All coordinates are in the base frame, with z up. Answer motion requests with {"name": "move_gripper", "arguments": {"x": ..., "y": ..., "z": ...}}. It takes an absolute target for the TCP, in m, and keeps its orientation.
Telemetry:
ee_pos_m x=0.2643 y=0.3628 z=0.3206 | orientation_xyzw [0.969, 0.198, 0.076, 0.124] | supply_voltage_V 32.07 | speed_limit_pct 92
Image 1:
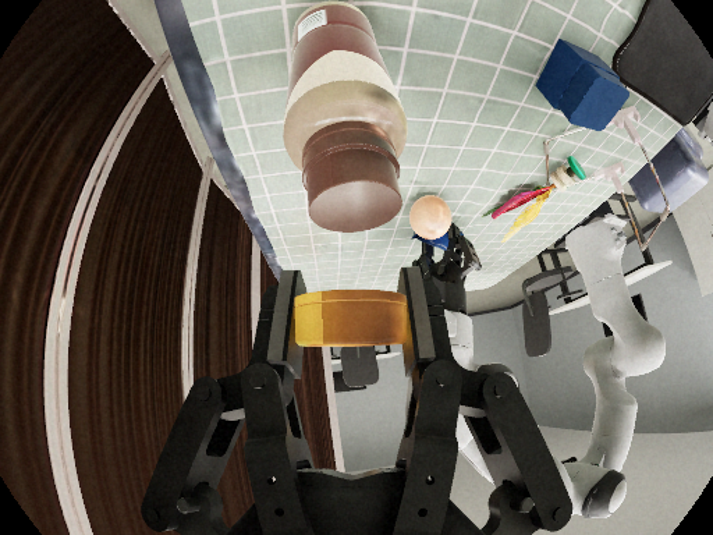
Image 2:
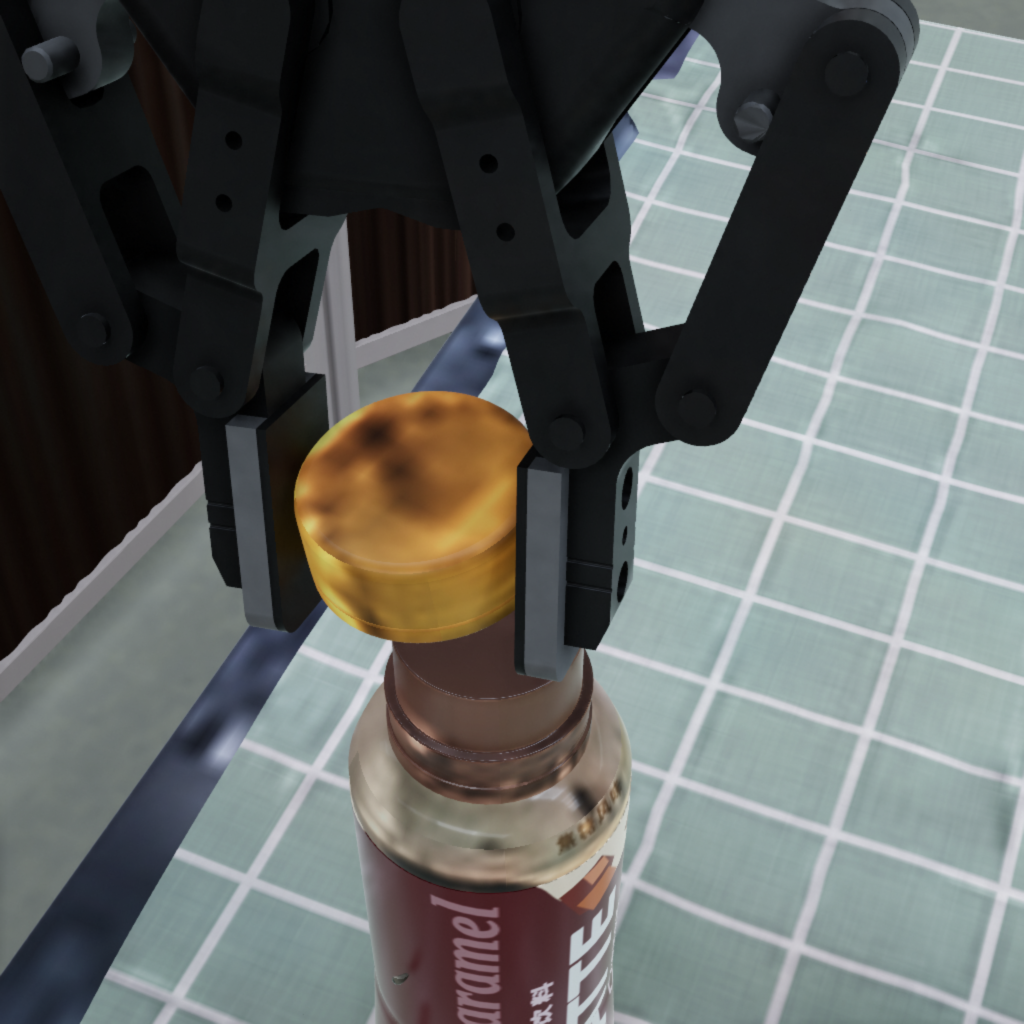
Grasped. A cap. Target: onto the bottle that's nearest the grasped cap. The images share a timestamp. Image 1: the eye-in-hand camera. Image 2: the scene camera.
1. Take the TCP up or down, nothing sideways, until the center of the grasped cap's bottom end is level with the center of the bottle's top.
{"name": "move_gripper", "arguments": {"x": 0.2643, "y": 0.3628, "z": 0.2911}}
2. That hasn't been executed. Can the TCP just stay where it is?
{"name": "move_gripper", "arguments": {"x": 0.2643, "y": 0.3628, "z": 0.3206}}
